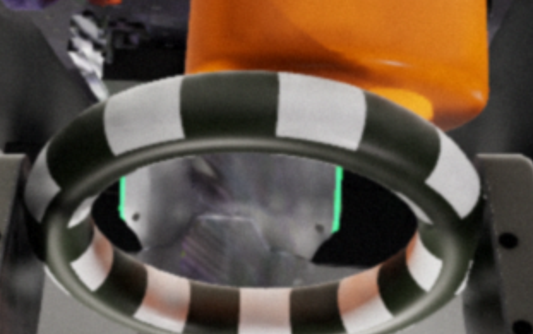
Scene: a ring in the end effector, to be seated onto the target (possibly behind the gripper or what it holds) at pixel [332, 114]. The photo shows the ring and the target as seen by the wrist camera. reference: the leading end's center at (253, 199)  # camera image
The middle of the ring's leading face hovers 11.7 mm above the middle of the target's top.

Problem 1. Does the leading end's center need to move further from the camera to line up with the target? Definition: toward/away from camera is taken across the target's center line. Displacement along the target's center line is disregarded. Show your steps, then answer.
Leading end at (253, 199), target at (332, 114)
Gap along the axis ≈ 11.7 mm
Pushed straight on, it lands at (257, 114)
Its miss has a component of 4.0 px further from the camera
Scale that way ≈ 1.9 px/mm
Offset = 4.0 / 1.9 = 2.1 mm
So: No
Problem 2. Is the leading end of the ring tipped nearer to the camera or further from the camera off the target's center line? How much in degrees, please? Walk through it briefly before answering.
If it were straight, the ring would be seen about 80° from end-on
It's seen about 57° from end-on
Its tail end leans 80 - 57 = 23° nearer to the camera, so its leading end points further from the camera
So: 23 degrees further
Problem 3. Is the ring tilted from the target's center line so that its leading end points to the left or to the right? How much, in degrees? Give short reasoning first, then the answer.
Leading end at (253, 199)
10 mm back along its center line: (251, 265)
If it were straight, that would be at (249, 275)
The difference has a component of 2.5 px to the right
At about 7.76 px/mm, that's 2.5 / 7.76 = 0.3 mm
Its tail end leans asin(0.3 / 10) = 2° that way, so its leading end points to the left
So: 2 degrees left
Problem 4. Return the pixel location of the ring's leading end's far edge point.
(256, 301)
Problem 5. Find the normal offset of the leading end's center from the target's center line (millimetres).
10.4
